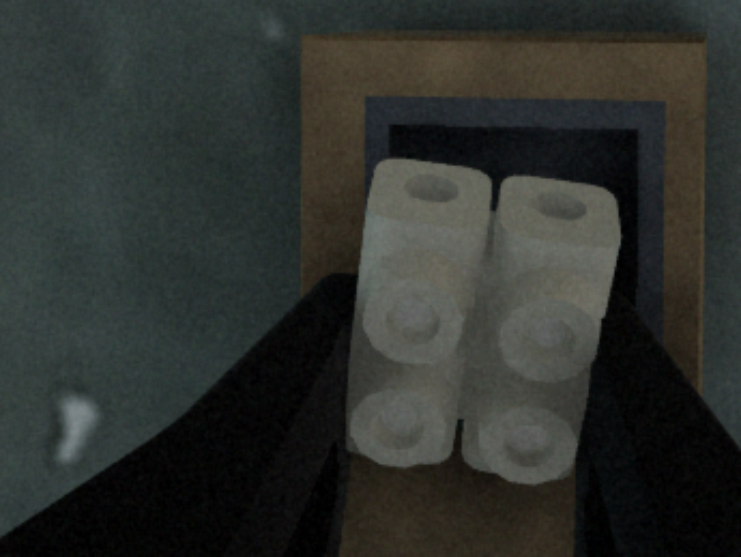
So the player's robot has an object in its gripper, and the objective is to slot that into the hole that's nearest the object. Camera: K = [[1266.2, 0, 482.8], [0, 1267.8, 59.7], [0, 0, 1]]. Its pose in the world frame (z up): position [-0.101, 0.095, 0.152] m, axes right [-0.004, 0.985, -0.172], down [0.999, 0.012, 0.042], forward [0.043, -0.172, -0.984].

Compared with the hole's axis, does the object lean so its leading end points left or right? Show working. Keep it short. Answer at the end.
Leading end at [478, 285]
10 mm back along its center line: [474, 352]
If it were straight, that would be at [457, 312]
The difference has a component of 15.2 px right
At about 11.84 px/mm, that's 15.2 / 11.84 = 1.3 mm
Its tail end leans asin(1.3 / 10) = 7° that way, so its leading end points left
=> left
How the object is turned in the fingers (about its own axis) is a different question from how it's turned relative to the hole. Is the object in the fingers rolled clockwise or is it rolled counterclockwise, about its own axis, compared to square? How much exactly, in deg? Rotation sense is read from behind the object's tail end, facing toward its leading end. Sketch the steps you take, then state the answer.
Across its leading end, its midline runs from [366, 270] to [589, 301]
Square in the fingers, that would run from [366, 278] to [591, 293]
So it's rolled about 5° clockwise
=> 5° clockwise
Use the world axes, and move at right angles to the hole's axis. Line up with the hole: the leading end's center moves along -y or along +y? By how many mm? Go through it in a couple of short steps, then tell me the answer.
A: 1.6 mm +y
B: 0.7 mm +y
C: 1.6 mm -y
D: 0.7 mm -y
Move right ≈ 1.6 mm, along [0.00, 1.00, 0.00]
Move down in the image ≈ 0.0 mm, along [1.00, 0.00, 0.00]
y: 1.6 × 1.0 + 0.0 × 0.0 = 1.6 mm
=> A
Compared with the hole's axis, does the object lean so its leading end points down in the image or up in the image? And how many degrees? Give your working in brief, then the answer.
Leading end at [478, 285]
10 mm back along its center line: [474, 352]
If it were straight, that would be at [457, 312]
The difference has a component of 41.4 px down in the image
At about 11.93 px/mm, that's 41.4 / 11.93 = 3.5 mm
Its tail end leans asin(3.5 / 10) = 20° that way, so its leading end points up in the image
=> 20° up
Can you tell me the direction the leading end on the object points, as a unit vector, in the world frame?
[-0.35, -0.13, -0.93]
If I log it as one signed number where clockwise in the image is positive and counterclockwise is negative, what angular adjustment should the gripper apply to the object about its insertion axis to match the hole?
-10°
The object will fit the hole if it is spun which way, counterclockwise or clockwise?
counterclockwise
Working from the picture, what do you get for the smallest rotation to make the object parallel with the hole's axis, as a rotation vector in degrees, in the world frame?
[8, -20, 0]
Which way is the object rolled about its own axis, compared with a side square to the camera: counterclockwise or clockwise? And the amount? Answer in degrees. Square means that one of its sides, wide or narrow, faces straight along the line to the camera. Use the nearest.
5° clockwise
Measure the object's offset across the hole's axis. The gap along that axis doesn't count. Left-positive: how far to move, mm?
-1.6 mm
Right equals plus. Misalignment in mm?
-1.6 mm
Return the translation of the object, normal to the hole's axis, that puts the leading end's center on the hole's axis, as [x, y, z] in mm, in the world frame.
[0.0, 1.6, 0.0]
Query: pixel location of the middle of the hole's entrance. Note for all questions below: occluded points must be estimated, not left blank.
[511, 266]
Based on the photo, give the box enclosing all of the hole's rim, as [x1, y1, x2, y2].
[389, 124, 638, 412]
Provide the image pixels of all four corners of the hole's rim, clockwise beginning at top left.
[389, 124], [638, 129], [635, 412], [389, 397]
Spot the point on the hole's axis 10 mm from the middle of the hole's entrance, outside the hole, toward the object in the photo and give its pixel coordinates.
[494, 289]
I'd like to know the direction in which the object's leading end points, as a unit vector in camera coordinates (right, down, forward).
[0.03, -0.39, 0.92]
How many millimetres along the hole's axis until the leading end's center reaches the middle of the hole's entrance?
Unclear when looking along the axis: probably 4 to 17 mm. A side view would settle it.
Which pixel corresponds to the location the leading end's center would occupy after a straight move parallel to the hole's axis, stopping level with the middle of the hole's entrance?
[494, 266]
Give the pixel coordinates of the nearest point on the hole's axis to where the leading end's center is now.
[496, 286]
